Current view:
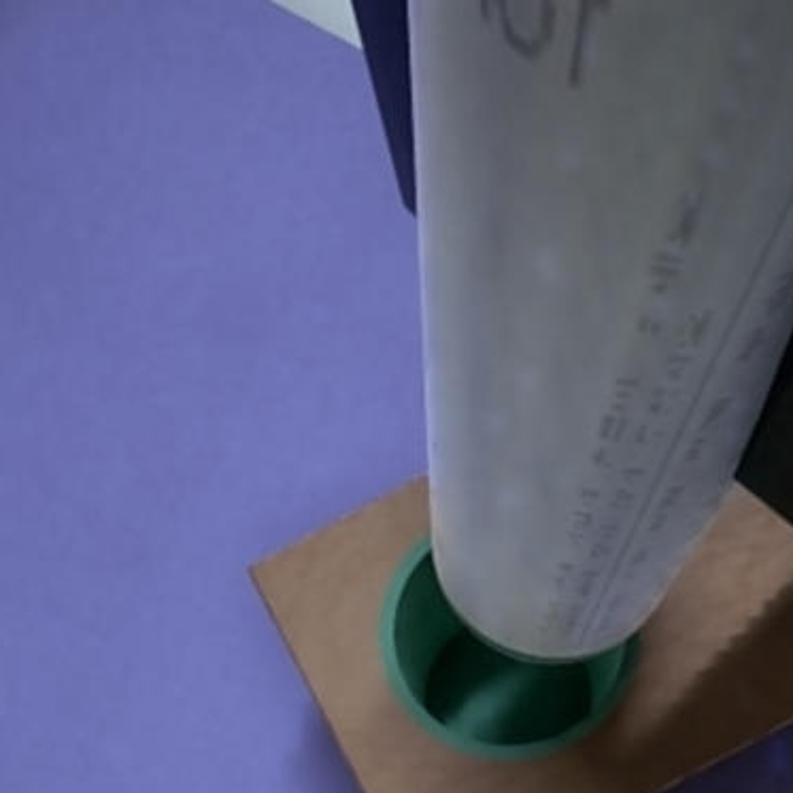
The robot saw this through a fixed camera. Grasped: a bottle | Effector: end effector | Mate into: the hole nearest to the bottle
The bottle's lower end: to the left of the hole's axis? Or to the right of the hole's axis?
Right

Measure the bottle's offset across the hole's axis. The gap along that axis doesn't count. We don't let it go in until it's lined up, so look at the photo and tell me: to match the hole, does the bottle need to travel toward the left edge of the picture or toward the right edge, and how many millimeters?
Toward the left edge, 4 mm

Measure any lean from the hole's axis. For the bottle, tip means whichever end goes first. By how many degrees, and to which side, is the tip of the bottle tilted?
4° to the left

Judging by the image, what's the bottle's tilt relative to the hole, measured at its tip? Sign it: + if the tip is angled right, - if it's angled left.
-4°

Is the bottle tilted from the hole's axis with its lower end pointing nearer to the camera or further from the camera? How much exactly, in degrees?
5° nearer

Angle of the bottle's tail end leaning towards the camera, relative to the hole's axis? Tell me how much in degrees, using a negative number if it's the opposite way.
-5

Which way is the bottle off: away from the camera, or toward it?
away

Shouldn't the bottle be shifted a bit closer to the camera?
Yes

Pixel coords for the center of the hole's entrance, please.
(508, 630)

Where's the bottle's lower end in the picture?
(548, 560)

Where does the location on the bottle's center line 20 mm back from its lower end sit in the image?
(584, 431)

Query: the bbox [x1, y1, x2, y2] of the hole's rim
[394, 518, 625, 745]

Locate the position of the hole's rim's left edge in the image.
(393, 621)

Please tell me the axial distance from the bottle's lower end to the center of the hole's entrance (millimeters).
8

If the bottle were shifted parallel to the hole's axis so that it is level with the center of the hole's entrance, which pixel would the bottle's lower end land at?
(544, 588)
